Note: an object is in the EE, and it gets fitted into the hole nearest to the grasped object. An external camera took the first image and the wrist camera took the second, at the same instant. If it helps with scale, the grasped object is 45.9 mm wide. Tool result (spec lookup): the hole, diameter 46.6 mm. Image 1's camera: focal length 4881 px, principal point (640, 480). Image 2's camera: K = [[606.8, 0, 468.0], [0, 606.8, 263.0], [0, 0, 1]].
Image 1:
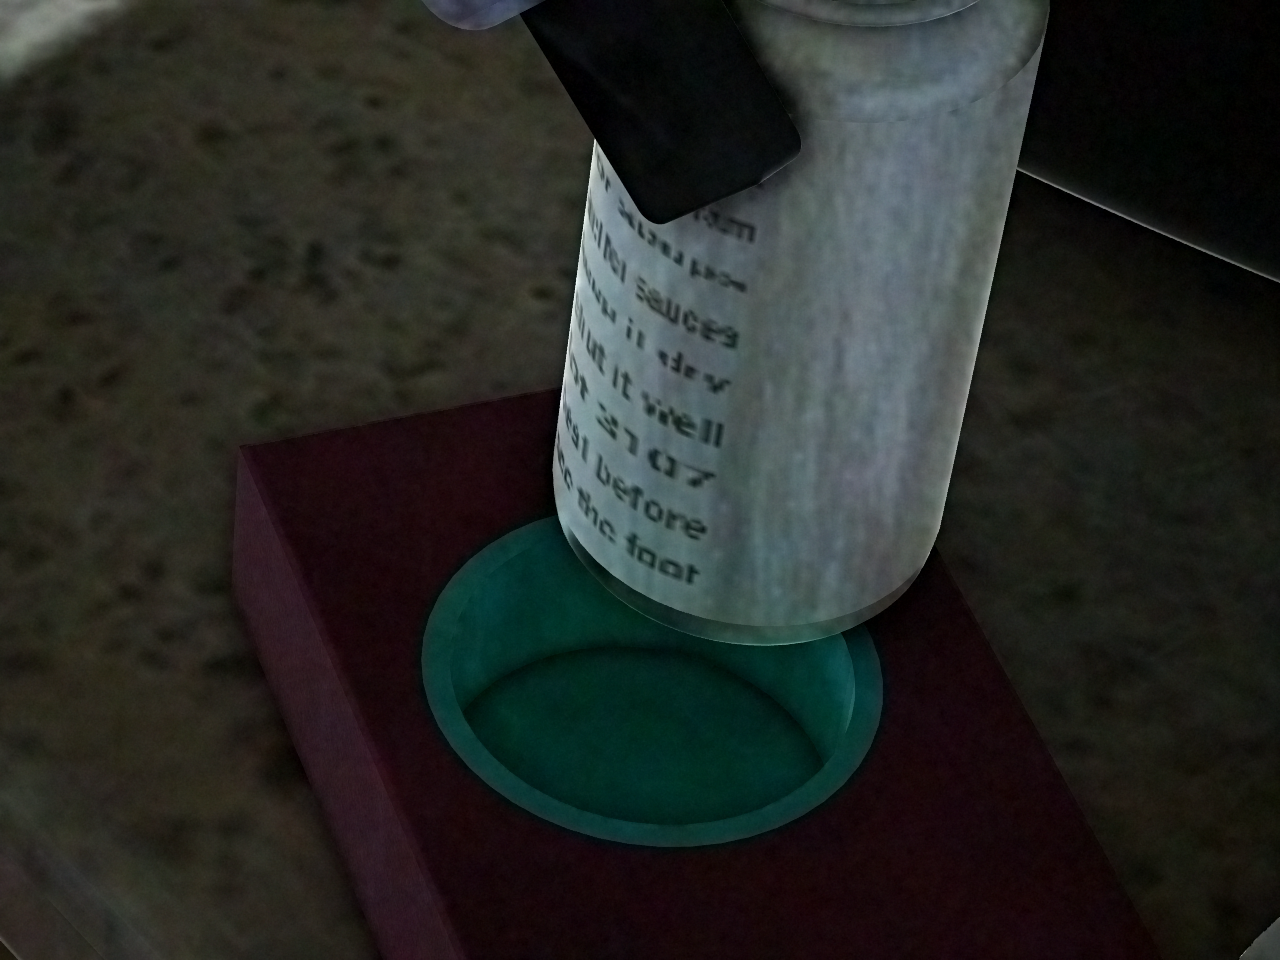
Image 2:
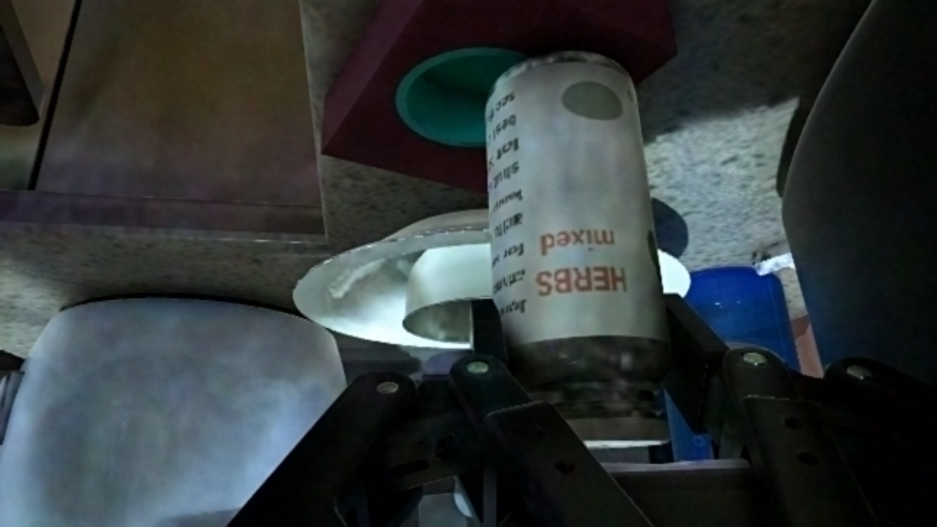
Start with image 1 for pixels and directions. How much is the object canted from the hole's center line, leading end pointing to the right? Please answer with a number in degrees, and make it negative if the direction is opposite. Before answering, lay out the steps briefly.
Leading end at (742, 517)
50 mm back along its center line: (796, 203)
If it were straight, that would be at (792, 199)
The difference has a component of 4.3 px to the right
At about 9.06 px/mm, that's 4.3 / 9.06 = 0.5 mm
Its rear end leans asin(0.5 / 50) = 1° that way, so its leading end points to the left
So: -1
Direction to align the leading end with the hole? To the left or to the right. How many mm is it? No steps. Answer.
7.6 mm left
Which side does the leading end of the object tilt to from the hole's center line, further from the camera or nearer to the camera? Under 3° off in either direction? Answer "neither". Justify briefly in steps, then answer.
If it were straight, the object would be seen about 45° from end-on
It's seen about 45° from end-on
Its rear end leans 45 - 45 = 0°
So: neither
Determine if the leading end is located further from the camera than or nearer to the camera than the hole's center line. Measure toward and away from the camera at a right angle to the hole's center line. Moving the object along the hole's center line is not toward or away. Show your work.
Image 1: leading end at (742, 517), hole at (653, 670)
Image 2: leading end at (558, 93), hole at (478, 103)
Let g be the gap along the axis, d the offset away from image 1's camera, and s the offset to the right in image 1
s ≈ 7.6 mm
In image 1 it looks 19.3 mm out along the axis: 0.69 g + 0.73 d - 0.01 s = 19.3
In image 2 it looks -1.8 mm out along the axis: 0.82 g - 0.3 d + 0.5 s = -1.8
Solving: g = 2.1 mm, d = 24.5 mm
So: further
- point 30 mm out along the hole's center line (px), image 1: (679, 485)
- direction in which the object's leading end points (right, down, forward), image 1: [-0.10, 0.70, 0.71]
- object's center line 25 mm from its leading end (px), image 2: (564, 164)
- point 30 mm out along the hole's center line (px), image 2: (481, 186)
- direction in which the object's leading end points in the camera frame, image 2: [-0.02, -0.94, 0.34]
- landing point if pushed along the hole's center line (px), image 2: (557, 88)
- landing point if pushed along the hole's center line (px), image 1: (740, 529)
